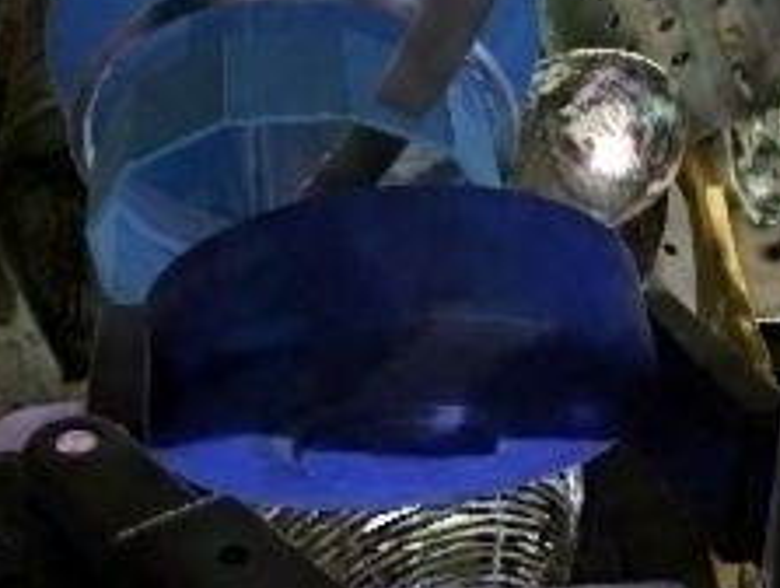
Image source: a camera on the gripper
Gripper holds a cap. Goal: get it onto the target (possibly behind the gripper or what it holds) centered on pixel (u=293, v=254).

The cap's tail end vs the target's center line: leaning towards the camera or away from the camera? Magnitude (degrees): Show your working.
Leading end at [384, 309]
20 mm back along its center line: [401, 436]
If it were straight, that would be at [397, 431]
The difference has a component of 5.9 px away from the camera
At about 3.21 px/mm, that's 5.9 / 3.21 = 1.8 mm
Its tail end leans asin(1.8 / 20) = 5° that way, so its leading end points towards the camera
Answer: Away, 5°
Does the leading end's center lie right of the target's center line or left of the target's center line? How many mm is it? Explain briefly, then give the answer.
Leading end at [384, 309], target at [293, 254]
Gap along the axis ≈ 11.6 mm
Pushed straight on, it lands at [377, 246]
Its miss has a component of 84.5 px right
Scale that way ≈ 6.31 px/mm
Offset = 84.5 / 6.31 = 13.4 mm
Answer: Right, 13.4 mm
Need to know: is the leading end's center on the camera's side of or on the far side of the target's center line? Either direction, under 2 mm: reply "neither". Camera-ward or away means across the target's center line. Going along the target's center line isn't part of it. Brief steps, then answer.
Leading end at [384, 309], target at [293, 254]
Gap along the axis ≈ 11.6 mm
Pushed straight on, it lands at [377, 246]
Its miss has a component of 1.4 px towards the camera
Scale that way ≈ 3.65 px/mm
Offset = 1.4 / 3.65 = 0.4 mm
Answer: neither
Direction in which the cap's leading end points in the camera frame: [-0.03, -0.82, 0.57]
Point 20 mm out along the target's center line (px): [298, 364]
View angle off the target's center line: 55°
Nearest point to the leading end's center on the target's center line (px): [296, 316]
